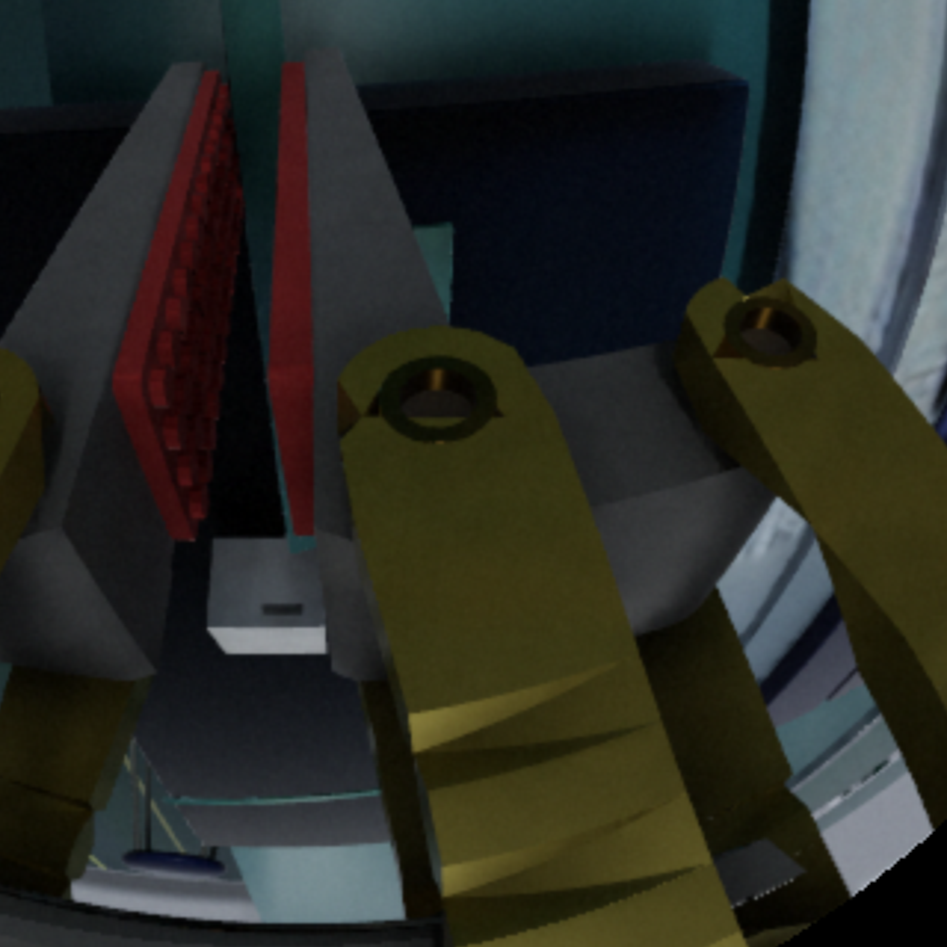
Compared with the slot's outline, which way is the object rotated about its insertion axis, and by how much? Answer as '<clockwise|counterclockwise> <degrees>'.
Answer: counterclockwise 17
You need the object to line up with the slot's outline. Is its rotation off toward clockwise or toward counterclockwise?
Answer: It's off toward counterclockwise.
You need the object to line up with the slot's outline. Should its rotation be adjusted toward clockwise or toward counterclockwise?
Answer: It should be adjusted toward clockwise.
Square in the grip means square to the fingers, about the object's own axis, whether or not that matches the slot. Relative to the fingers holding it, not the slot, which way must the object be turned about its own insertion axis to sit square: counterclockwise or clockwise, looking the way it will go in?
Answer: Clockwise
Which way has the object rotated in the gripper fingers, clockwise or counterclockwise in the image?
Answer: Counterclockwise
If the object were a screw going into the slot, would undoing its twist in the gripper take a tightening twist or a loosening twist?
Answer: It would take a tightening twist of 18 degrees.
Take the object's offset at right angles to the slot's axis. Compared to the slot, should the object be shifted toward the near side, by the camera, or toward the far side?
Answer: Toward the near side, 8 mm.
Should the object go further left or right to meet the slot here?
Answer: left
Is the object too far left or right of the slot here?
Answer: right
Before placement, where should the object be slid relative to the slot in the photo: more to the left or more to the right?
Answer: It should be slid more to the left.
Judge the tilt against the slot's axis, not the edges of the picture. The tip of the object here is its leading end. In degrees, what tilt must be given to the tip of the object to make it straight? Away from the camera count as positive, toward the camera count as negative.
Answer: +21°
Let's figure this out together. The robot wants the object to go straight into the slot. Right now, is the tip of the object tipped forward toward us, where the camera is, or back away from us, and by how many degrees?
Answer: Forward toward us, 21 degrees.
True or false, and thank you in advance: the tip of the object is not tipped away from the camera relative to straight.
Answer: True
